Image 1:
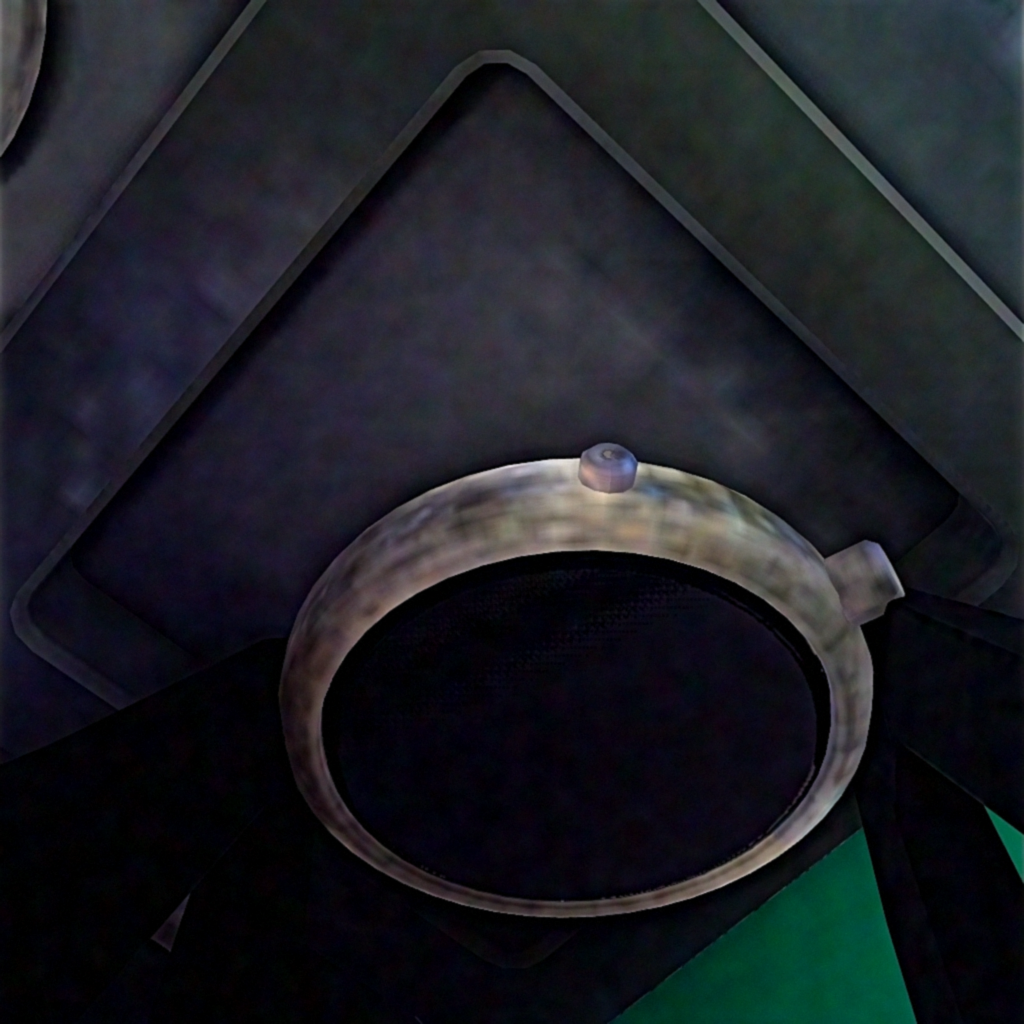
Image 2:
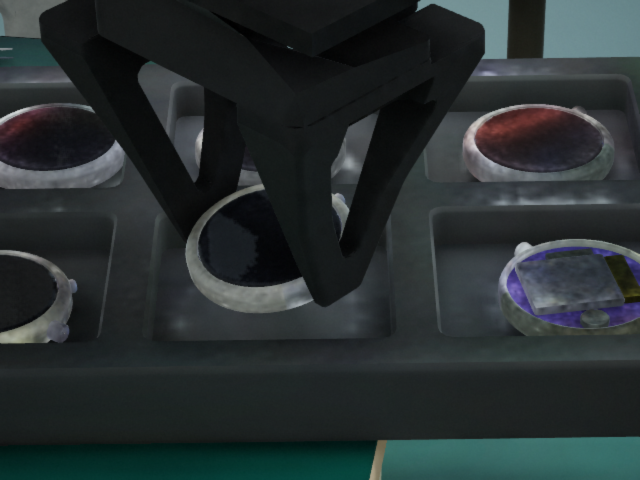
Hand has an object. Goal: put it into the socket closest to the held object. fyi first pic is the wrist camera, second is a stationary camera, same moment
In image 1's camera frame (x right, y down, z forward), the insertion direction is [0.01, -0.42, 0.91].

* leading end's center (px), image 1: [571, 675]
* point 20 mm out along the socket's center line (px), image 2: [268, 208]
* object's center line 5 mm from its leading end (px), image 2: [270, 243]
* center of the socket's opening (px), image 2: [271, 271]
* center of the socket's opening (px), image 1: [506, 589]
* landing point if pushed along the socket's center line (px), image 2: [275, 284]
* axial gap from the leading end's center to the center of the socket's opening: 8.6 mm
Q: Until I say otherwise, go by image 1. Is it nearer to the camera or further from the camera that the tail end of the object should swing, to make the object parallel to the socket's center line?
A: nearer
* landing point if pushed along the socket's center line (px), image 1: [567, 622]
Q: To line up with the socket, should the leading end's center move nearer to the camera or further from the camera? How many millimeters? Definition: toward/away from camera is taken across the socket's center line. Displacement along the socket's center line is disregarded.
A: 3.4 mm nearer
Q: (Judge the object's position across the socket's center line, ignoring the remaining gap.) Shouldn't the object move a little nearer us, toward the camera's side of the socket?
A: Yes
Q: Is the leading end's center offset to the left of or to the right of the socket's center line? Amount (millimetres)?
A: 5.3 mm right
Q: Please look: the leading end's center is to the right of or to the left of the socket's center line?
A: right
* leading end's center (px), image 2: [274, 257]
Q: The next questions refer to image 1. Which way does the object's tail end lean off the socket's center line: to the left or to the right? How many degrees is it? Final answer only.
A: 0.7° right
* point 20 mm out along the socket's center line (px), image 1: [502, 723]
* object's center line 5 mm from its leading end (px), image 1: [574, 721]
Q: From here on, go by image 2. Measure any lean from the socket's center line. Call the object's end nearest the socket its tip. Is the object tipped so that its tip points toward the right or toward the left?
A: Its tip points toward the right.
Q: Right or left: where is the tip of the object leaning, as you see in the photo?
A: right
